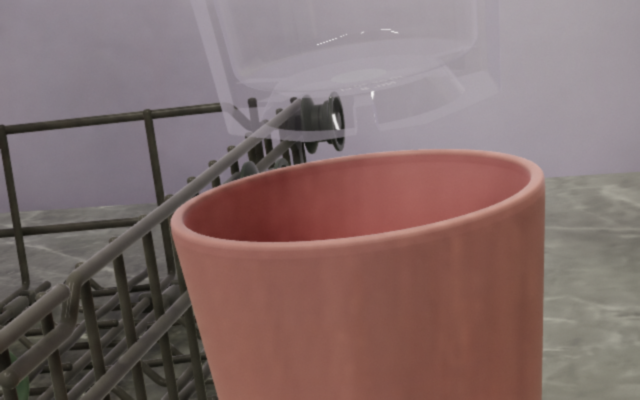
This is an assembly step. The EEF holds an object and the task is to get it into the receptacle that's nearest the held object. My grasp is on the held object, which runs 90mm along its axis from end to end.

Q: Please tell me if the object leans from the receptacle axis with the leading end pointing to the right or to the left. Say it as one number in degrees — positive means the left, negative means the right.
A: -1
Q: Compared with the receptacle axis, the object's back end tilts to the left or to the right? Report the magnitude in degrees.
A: Left, 1°
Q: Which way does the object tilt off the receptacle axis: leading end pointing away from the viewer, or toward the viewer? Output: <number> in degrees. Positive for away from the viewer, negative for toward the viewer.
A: 3
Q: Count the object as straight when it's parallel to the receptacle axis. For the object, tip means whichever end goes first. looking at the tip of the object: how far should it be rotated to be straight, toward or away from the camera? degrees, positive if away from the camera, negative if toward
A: -3°
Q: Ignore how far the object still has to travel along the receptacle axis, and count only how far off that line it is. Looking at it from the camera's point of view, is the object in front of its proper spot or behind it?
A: front
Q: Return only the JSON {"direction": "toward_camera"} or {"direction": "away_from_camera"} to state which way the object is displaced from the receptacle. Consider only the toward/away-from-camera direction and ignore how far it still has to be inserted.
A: {"direction": "toward_camera"}
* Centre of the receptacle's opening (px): [355, 191]
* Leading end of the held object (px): [362, 102]
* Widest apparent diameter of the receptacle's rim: 350 px
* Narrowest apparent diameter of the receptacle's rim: 79 px
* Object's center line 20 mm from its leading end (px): [349, 16]
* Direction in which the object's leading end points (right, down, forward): [0.15, 0.95, 0.28]
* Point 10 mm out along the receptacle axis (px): [350, 149]
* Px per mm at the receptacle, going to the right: 4.3
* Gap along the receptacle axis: 21 mm
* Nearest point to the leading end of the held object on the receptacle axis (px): [344, 103]
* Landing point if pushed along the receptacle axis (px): [374, 190]
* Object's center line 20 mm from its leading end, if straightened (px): [351, 15]
